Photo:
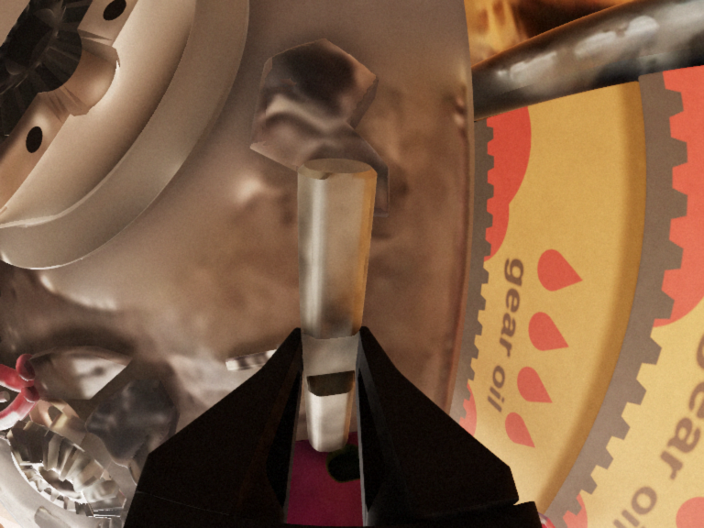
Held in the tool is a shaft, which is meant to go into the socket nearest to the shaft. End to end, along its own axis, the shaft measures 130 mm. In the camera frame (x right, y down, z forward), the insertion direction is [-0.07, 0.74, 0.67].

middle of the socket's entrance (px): (348, 463)
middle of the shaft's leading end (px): (328, 437)
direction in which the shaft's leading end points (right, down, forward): [-0.07, 0.86, 0.51]
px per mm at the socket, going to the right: 2.0
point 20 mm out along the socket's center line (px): (350, 455)
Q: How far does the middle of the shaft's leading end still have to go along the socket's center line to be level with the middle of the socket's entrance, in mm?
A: Can't tell exactly from nearly end-on: about 1 to 18 mm. A look from the side would help.
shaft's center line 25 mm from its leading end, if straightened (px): (328, 421)
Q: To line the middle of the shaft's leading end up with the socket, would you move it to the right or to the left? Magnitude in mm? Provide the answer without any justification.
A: 10 mm right
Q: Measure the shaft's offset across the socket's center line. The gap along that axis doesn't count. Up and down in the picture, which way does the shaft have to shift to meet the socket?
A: Down
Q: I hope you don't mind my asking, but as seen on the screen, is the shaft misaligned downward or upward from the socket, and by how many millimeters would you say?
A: Upward, 13 mm
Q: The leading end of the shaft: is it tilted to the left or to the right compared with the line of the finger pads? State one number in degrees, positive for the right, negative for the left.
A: 0
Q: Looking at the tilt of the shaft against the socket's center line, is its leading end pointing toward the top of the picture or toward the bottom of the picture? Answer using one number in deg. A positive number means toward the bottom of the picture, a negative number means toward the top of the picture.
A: +11
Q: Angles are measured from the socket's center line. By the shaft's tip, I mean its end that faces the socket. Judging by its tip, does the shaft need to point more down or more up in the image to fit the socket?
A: up
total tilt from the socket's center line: 11 deg
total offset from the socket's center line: 17 mm
